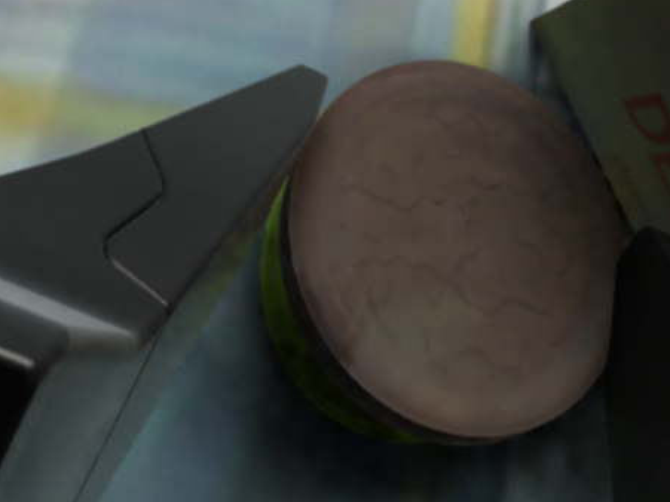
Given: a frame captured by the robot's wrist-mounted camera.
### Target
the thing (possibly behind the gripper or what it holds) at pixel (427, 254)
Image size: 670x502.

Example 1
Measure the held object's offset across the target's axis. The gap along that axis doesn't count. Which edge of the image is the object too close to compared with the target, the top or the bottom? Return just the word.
top
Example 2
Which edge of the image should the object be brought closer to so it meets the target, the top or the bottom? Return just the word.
bottom
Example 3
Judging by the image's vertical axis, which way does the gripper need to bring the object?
Down
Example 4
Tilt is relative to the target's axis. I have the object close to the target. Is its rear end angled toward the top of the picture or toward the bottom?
Top
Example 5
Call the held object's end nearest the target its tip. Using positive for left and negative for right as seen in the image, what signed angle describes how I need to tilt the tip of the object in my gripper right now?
-9°
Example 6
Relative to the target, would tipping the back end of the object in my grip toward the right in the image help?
No
